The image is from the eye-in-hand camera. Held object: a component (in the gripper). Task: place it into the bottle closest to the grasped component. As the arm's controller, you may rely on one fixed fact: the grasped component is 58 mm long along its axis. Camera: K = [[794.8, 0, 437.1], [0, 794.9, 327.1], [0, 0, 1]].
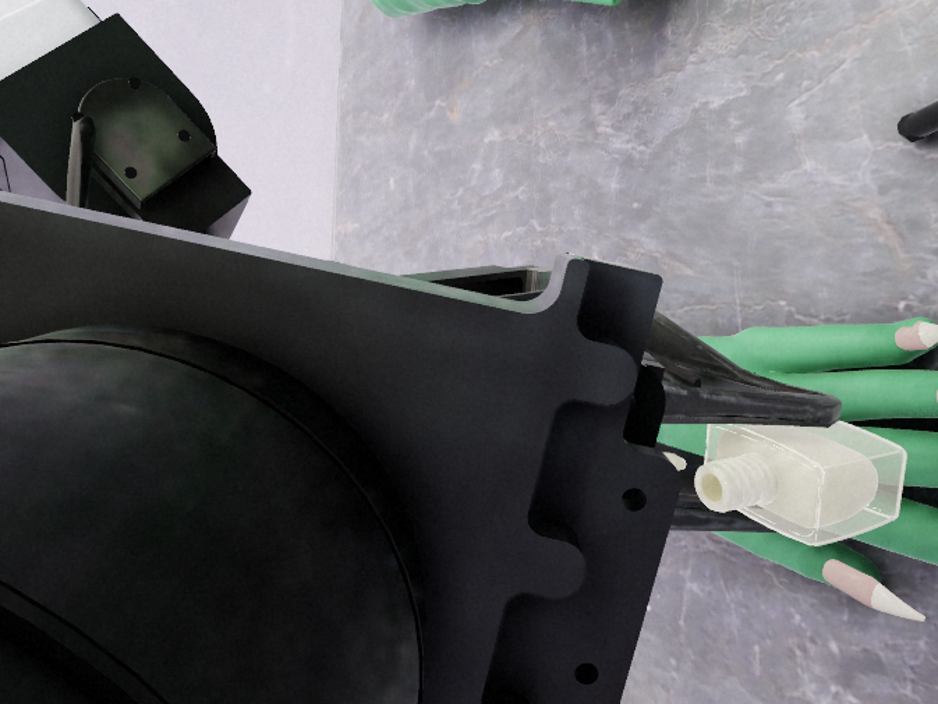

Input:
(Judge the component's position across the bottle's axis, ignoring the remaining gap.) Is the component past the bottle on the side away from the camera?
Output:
Yes

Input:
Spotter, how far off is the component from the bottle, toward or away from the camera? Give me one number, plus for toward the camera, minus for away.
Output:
-3.3 mm

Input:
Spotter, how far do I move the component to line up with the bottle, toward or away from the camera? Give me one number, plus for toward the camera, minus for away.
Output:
+3.3 mm

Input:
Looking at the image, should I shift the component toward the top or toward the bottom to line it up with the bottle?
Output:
Shift it toward the bottom of the image.

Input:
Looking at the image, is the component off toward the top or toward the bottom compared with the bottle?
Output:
It's off toward the top of the image.

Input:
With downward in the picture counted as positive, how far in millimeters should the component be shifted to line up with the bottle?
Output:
+6.3 mm

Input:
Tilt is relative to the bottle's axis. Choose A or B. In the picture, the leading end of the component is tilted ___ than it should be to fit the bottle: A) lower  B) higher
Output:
A

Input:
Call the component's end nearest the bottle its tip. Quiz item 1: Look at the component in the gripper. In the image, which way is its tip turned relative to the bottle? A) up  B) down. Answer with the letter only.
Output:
B

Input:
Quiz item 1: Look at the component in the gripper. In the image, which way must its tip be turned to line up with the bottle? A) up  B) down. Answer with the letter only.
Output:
A
